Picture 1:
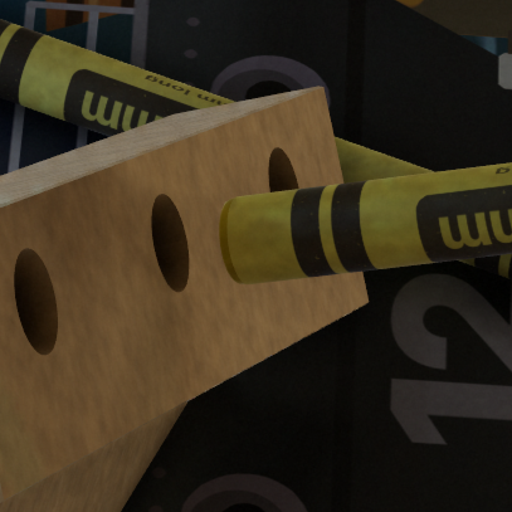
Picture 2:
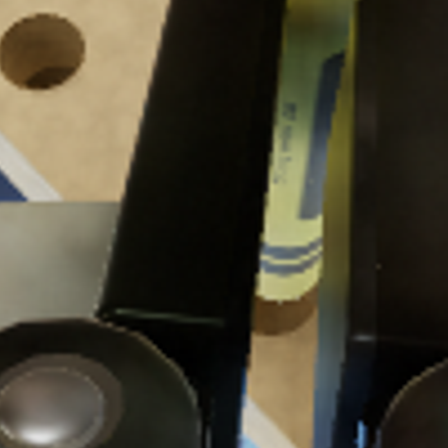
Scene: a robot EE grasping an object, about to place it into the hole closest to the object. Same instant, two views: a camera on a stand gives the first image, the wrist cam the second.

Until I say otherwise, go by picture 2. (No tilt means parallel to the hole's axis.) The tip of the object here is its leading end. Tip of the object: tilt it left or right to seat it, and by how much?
Right by 4°
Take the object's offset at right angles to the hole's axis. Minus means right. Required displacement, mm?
1 mm
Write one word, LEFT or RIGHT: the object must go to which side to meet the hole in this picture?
LEFT
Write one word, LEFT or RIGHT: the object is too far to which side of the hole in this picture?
RIGHT
